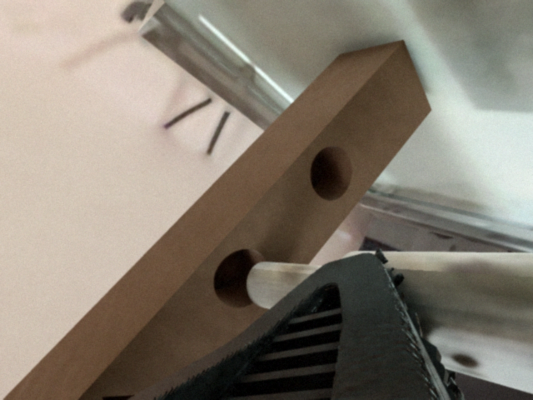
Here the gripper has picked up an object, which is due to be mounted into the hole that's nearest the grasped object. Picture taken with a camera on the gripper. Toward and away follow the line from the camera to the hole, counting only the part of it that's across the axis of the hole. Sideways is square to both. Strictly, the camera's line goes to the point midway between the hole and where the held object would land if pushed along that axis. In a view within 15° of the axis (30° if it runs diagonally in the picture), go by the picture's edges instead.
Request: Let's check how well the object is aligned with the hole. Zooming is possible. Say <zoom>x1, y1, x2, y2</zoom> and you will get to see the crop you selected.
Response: <zoom>200, 200, 330, 330</zoom>
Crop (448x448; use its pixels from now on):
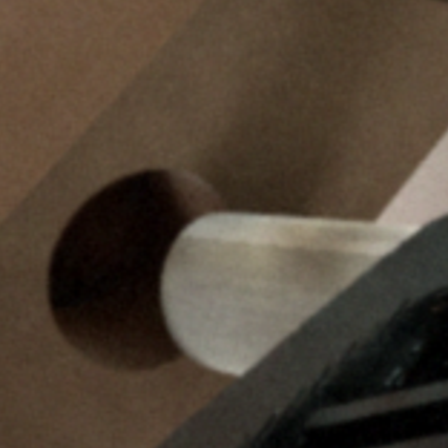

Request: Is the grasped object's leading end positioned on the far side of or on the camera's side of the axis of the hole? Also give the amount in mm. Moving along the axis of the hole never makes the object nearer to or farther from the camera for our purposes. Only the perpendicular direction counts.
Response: far side, 7 mm

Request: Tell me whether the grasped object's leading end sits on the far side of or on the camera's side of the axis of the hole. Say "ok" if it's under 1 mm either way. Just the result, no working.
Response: far side

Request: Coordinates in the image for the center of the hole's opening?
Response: x=145, y=271

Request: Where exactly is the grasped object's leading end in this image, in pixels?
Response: x=223, y=291

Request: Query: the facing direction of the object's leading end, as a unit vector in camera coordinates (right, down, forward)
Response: [-0.59, 0.10, 0.80]

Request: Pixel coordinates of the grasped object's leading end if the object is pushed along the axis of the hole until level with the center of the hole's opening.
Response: x=201, y=277
